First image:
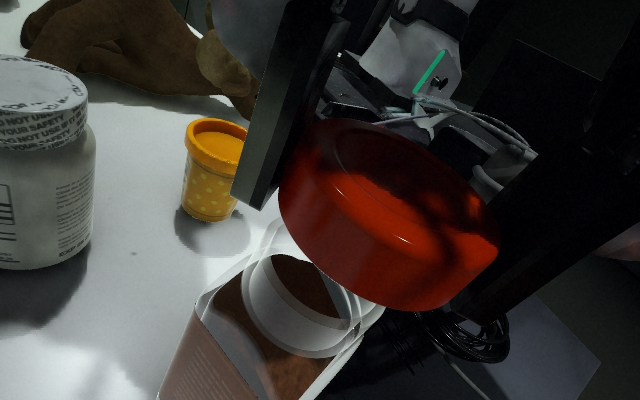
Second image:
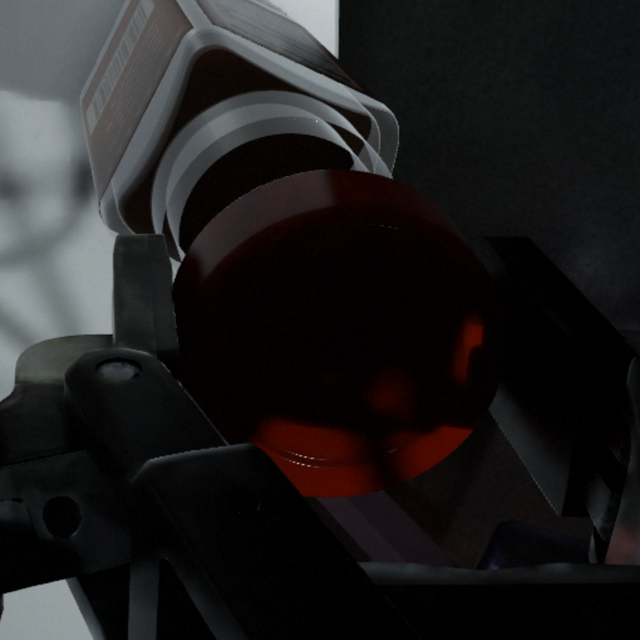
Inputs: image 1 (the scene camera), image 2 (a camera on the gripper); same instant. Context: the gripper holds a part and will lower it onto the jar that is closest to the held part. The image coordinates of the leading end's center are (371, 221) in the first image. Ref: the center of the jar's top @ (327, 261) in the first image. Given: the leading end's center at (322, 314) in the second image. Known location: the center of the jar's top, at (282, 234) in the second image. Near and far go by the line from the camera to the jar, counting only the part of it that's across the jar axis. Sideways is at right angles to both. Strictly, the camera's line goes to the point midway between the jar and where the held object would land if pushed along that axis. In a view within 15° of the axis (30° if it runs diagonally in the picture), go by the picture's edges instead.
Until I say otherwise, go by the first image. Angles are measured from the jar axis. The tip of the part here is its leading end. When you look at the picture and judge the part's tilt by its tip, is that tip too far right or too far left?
The tip is too far right.

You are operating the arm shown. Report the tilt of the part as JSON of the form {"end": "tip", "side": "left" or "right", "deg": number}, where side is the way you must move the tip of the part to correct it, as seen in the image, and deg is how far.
{"end": "tip", "side": "left", "deg": 2}

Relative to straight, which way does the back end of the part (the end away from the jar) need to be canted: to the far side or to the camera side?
Far side

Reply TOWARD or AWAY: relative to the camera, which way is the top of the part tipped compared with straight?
TOWARD

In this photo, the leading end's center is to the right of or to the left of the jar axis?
right

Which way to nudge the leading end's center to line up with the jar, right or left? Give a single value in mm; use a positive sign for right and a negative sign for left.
-3

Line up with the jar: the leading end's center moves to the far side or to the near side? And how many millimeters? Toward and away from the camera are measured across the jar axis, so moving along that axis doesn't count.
far side, 3 mm

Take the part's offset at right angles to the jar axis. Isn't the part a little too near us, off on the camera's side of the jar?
Yes
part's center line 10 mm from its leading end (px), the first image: (395, 188)
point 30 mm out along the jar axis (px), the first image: (390, 177)
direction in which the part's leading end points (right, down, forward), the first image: [-0.39, 0.73, 0.56]
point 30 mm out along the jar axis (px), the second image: (330, 320)
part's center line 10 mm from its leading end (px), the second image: (337, 349)
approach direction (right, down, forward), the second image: [-0.06, -0.34, 0.94]
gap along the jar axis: 20 mm
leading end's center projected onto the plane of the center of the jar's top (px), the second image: (291, 257)
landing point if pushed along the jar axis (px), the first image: (330, 275)

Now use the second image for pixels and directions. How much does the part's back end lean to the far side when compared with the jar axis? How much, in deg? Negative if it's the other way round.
0
